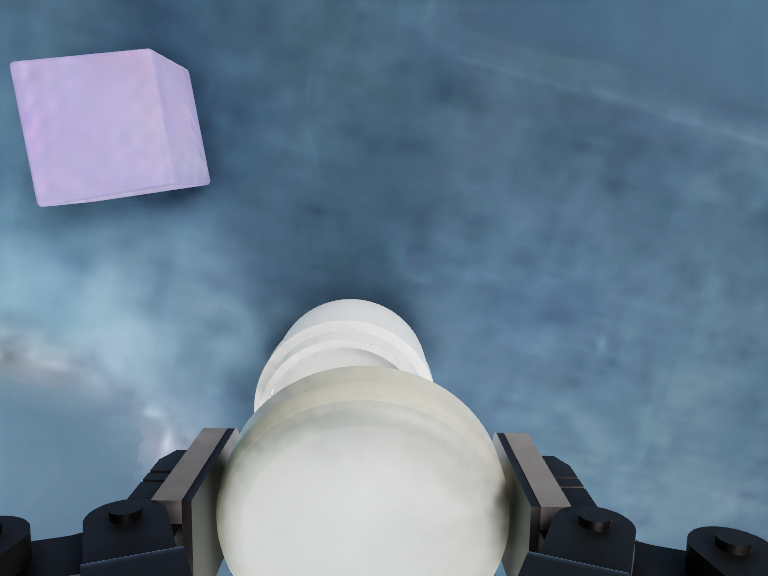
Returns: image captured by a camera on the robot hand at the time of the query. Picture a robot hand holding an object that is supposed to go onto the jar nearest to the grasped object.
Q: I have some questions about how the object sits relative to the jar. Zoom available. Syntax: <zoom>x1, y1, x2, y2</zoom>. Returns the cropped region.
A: <zoom>170, 166, 580, 576</zoom>
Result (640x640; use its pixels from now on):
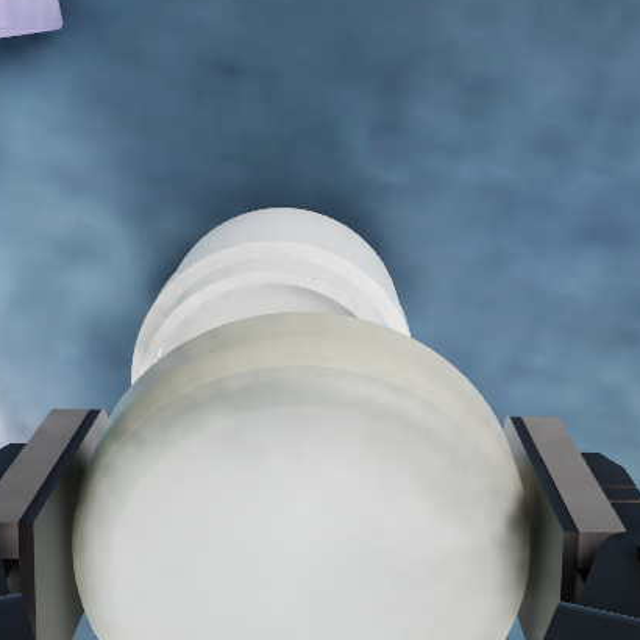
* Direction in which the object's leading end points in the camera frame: [0.00, -0.28, 0.96]
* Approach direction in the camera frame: [-0.01, -0.16, 0.99]
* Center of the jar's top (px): (271, 403)
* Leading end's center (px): (303, 509)
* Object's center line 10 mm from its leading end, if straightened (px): (301, 546)
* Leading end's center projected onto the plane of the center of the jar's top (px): (308, 404)
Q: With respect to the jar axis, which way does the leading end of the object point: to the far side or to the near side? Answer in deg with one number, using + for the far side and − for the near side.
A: -7
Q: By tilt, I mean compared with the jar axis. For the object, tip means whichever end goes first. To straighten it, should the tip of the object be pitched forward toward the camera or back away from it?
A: The tip should be pitched back away from the camera.
